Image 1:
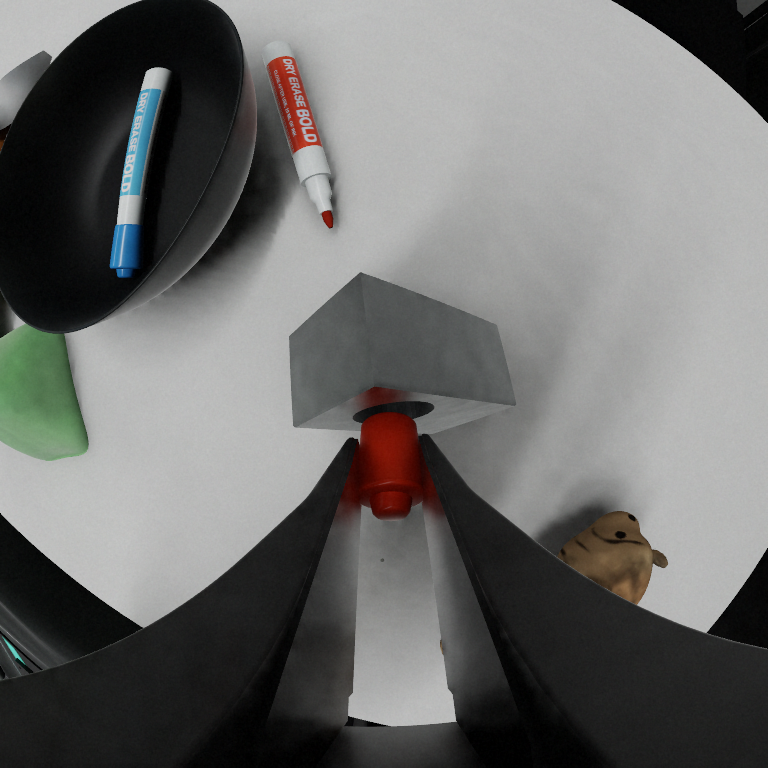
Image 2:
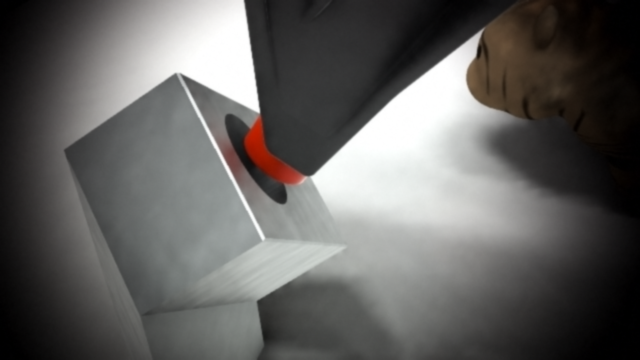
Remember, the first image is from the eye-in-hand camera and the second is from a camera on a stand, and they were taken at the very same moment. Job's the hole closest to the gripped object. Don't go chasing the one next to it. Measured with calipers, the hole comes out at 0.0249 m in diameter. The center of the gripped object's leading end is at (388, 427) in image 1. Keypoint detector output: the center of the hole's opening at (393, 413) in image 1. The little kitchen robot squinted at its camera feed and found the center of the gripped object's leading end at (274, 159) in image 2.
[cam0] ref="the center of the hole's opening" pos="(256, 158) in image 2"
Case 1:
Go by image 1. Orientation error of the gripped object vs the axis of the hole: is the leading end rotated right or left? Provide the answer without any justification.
right
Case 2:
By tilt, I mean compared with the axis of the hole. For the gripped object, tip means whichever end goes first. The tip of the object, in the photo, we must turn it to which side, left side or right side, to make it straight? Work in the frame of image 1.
left
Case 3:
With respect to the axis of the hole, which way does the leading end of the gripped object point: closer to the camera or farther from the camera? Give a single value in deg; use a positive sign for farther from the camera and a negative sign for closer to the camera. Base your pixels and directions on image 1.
+22
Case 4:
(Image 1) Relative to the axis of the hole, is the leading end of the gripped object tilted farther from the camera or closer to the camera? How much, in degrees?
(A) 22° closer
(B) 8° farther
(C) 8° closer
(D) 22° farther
D
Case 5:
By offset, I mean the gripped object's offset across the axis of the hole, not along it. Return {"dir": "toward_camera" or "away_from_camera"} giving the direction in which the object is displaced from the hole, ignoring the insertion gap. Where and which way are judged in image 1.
{"dir": "away_from_camera"}
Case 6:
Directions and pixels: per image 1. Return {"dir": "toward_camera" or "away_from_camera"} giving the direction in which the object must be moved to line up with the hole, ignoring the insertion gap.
{"dir": "toward_camera"}
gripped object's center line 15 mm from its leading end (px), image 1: (390, 471)
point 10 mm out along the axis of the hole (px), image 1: (398, 446)
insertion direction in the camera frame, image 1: [-0.13, -0.94, 0.32]
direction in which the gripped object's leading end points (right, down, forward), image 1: [-0.02, -0.77, 0.64]
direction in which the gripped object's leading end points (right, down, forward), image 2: [-0.58, 0.69, 0.43]
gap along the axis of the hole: 3.7 mm
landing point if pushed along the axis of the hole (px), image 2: (261, 167)
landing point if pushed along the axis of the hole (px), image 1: (387, 415)
